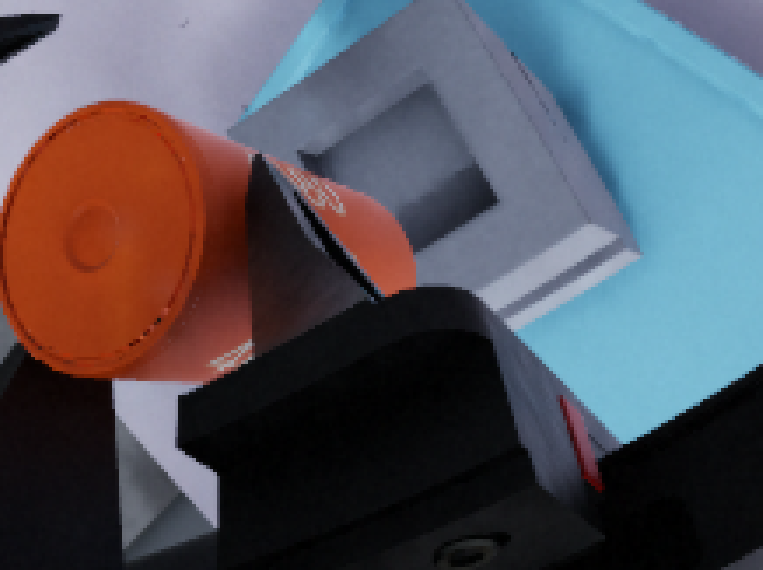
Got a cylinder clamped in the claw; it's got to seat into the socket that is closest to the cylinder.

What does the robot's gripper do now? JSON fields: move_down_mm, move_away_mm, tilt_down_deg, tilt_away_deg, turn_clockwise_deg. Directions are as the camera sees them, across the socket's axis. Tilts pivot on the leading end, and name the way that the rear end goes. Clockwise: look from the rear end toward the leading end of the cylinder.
{"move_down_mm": -32.4, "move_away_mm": 15.9, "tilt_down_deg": 3, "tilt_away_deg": -4, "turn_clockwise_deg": 0}
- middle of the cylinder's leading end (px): [324, 286]
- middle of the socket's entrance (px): [392, 175]
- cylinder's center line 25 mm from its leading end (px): [268, 275]
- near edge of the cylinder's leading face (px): [414, 307]
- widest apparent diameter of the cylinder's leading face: 198 px
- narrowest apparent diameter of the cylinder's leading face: 174 px
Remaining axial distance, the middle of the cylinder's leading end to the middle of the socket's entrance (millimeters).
Can't tell exactly at this size: about 53 to 83 mm. A closer look would settle it.
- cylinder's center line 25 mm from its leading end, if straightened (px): [275, 284]
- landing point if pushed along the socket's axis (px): [418, 288]
